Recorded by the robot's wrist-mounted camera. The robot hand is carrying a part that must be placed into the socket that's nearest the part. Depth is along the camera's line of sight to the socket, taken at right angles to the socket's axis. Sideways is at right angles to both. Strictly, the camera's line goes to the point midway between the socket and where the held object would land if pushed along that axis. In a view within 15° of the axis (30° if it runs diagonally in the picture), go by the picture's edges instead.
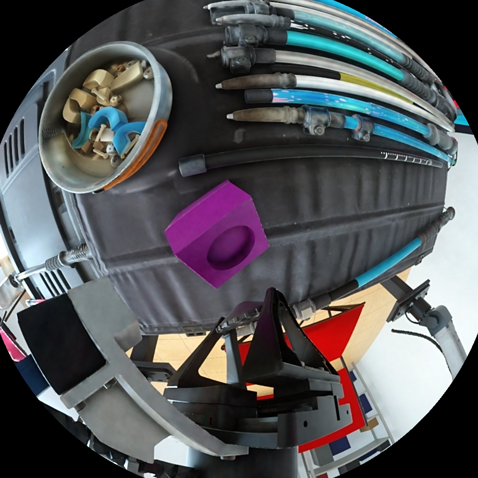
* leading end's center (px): x=242, y=303
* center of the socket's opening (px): x=232, y=249
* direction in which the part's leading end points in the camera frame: [-0.39, -0.77, 0.51]
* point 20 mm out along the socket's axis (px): x=246, y=266
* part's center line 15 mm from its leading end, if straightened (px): x=252, y=317
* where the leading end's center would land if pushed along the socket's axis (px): x=223, y=278
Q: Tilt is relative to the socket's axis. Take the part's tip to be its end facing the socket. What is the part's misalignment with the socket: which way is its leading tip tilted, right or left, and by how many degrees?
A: Right, 13 degrees
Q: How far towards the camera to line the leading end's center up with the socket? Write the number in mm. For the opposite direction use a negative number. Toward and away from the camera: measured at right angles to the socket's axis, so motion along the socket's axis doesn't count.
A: +25
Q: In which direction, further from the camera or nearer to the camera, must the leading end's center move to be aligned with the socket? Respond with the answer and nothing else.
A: nearer
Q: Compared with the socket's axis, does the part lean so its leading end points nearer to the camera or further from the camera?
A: nearer
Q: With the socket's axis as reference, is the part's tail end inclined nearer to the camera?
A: no
